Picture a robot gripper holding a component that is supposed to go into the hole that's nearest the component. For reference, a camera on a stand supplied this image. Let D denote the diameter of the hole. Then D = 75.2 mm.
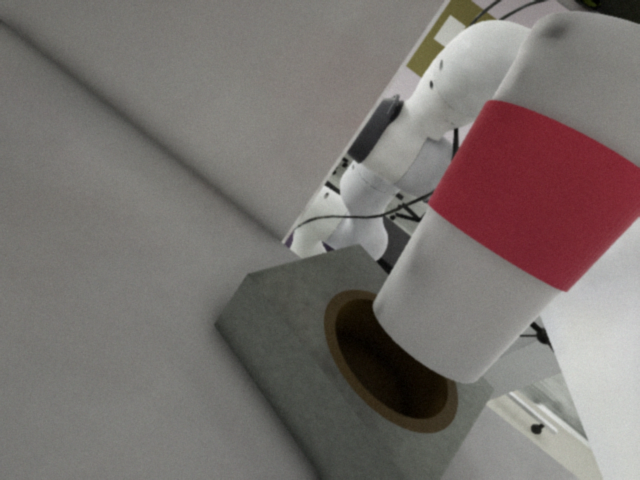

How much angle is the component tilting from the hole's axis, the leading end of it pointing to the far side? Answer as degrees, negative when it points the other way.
-10
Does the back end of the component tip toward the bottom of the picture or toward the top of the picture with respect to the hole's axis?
up
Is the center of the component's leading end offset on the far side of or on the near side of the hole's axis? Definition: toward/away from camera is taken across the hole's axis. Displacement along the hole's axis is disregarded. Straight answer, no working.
far side
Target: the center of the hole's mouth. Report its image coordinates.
(392, 352)
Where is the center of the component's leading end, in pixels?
(424, 337)
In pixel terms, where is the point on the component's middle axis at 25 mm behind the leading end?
(450, 302)
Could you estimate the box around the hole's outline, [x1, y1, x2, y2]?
[335, 298, 447, 419]
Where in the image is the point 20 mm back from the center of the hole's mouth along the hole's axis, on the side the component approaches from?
(415, 331)
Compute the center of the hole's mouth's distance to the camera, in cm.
24.4 cm
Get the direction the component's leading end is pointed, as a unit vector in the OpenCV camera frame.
[-0.49, 0.82, 0.28]
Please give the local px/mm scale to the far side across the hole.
1.0
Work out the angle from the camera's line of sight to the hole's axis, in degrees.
56°
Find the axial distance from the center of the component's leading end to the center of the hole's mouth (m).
0.0146 m
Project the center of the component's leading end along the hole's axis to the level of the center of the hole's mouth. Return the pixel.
(407, 352)
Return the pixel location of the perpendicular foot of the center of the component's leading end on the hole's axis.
(409, 337)
